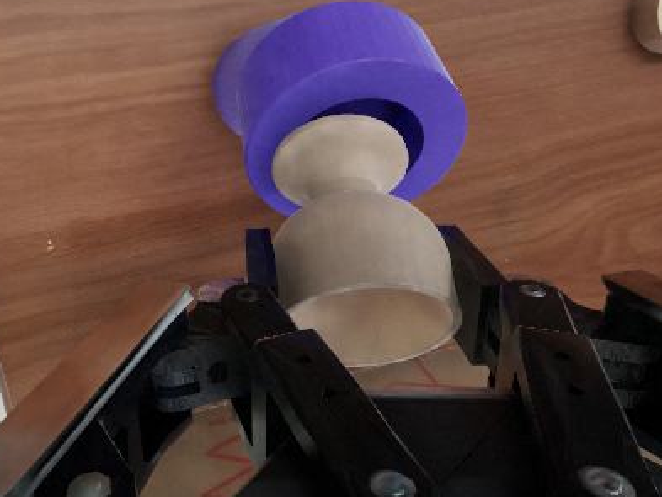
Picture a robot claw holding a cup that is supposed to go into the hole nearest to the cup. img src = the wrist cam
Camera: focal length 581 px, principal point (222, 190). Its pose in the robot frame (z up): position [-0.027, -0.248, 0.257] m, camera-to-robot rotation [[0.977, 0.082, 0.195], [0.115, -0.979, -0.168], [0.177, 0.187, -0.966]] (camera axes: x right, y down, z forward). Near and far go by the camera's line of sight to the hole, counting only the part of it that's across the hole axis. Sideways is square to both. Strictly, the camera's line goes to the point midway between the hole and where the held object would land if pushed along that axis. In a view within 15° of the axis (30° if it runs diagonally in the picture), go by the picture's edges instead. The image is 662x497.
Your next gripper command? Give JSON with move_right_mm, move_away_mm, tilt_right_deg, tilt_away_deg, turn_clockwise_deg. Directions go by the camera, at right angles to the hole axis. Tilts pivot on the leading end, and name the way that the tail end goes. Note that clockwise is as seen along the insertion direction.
{"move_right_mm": 5.8, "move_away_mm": 3.7, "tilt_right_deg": 6, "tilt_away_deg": -3, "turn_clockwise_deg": 0}
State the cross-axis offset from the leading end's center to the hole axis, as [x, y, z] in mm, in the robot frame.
[6.8, 0.0, 0.1]
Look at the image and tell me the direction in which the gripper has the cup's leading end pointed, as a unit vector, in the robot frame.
[0.07, 0.65, -0.75]
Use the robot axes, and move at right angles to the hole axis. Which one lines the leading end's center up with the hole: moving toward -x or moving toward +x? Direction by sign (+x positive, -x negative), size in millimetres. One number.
6.8
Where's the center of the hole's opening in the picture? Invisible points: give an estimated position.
(355, 153)
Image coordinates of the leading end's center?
(337, 160)
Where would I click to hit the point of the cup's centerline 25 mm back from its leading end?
(348, 225)
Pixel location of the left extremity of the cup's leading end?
(274, 175)
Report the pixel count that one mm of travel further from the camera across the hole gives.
2.2
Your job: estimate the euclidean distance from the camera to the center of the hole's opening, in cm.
19.1 cm
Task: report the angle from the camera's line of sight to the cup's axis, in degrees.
48.7
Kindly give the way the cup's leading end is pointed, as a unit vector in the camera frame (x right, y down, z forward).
[0.01, -0.77, 0.63]
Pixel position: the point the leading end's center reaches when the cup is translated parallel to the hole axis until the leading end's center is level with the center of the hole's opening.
(335, 151)
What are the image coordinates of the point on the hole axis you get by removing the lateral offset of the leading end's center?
(358, 162)
